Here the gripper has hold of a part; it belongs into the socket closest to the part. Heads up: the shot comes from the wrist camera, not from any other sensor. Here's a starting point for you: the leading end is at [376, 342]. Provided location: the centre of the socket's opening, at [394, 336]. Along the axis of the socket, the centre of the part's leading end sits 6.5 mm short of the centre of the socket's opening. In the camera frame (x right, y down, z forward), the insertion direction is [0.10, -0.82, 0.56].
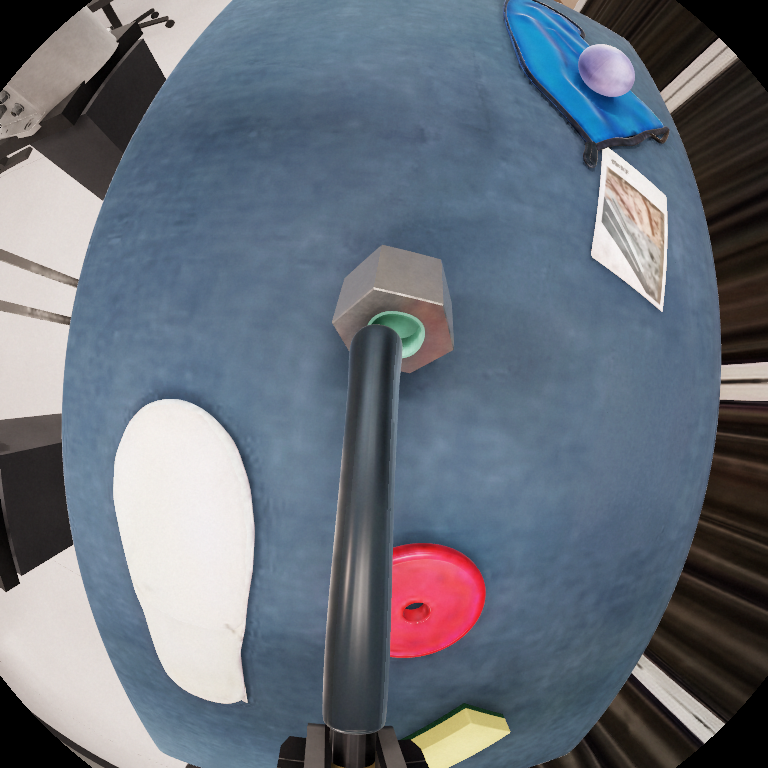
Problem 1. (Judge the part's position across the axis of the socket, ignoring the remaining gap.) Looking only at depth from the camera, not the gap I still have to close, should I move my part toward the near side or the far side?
Toward the far side.
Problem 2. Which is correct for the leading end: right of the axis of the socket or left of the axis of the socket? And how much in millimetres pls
Left, 7 mm
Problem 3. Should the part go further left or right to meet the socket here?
right
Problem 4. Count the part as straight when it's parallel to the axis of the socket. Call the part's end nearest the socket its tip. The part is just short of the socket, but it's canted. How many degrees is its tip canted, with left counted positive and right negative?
+3°
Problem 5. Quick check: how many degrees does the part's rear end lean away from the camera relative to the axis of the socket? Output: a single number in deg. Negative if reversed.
-1
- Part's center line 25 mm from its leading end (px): [372, 395]
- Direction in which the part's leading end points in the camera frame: [0.04, -0.82, 0.57]
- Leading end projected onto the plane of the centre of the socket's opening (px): [378, 330]
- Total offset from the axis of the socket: 7 mm
